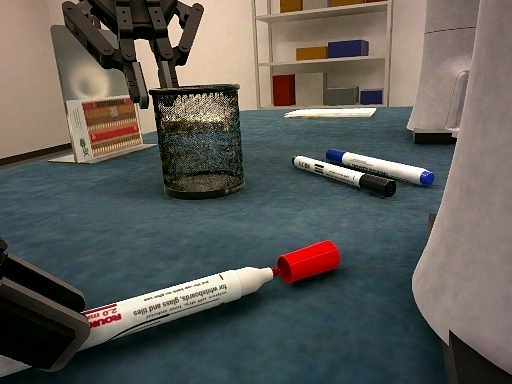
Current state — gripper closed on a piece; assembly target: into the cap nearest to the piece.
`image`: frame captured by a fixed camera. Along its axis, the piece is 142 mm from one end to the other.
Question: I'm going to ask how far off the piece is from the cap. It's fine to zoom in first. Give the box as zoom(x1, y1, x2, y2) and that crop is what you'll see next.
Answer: zoom(220, 200, 320, 300)
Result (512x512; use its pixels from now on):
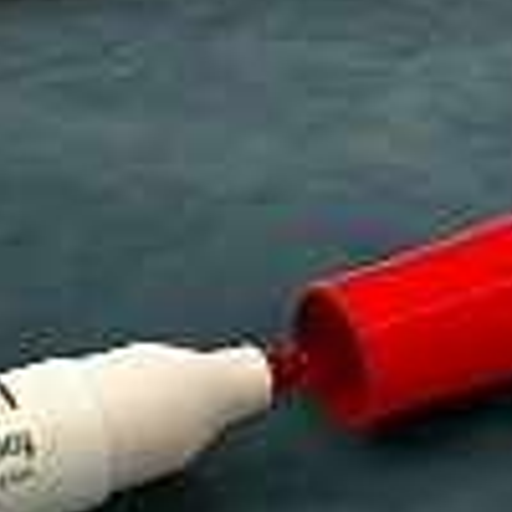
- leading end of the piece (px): [306, 361]
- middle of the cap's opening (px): [330, 356]
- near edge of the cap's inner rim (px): [359, 346]
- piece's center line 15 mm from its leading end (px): [179, 400]
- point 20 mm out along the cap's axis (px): [163, 412]
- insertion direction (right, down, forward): [0.87, -0.19, 0.45]
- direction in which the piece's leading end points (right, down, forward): [0.88, -0.17, 0.45]
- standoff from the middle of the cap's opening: 4.0 mm
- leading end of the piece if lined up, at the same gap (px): [298, 367]
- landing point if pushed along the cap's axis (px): [339, 350]

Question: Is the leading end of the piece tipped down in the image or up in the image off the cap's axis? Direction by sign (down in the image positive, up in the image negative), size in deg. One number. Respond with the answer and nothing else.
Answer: 1

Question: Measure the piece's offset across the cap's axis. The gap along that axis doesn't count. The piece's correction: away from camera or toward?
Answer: Away from the camera.
